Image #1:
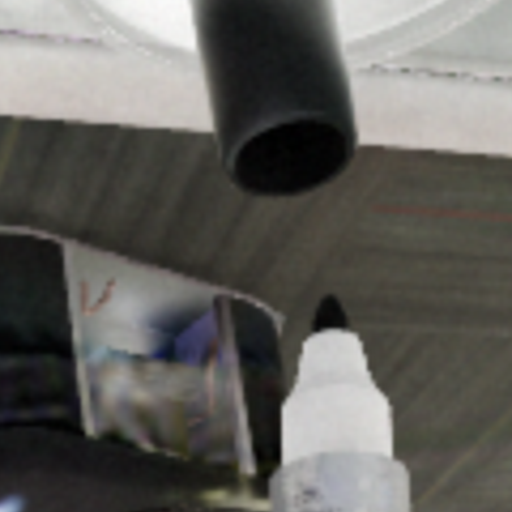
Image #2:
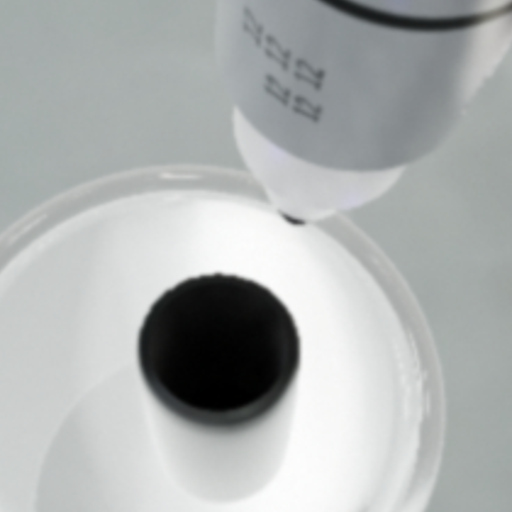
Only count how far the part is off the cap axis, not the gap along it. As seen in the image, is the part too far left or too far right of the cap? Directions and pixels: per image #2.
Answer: Too far right

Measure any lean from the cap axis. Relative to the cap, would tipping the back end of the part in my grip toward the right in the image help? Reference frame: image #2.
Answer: No

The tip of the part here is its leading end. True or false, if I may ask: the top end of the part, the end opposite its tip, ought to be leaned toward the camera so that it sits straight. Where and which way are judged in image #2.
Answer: False

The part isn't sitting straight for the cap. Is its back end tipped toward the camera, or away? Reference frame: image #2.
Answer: Toward

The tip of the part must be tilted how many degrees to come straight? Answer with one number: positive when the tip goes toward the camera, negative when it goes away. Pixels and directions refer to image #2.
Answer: +5°

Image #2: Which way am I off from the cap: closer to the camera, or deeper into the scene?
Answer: Deeper into the scene.

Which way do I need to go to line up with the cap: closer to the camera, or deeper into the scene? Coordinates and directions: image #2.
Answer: Closer to the camera.
